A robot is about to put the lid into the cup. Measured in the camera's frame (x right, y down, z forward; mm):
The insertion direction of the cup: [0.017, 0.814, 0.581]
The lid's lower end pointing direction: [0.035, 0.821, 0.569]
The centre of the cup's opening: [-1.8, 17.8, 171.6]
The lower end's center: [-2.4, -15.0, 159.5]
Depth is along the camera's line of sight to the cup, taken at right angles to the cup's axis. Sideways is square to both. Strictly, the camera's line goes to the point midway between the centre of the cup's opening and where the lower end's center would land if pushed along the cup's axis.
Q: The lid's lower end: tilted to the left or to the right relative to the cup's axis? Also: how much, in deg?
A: right, 1.0°

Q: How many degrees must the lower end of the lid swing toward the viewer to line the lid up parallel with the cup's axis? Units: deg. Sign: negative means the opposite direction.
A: -0.8

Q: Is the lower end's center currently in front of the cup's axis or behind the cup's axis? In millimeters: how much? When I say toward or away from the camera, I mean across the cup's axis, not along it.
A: behind, 9.2 mm
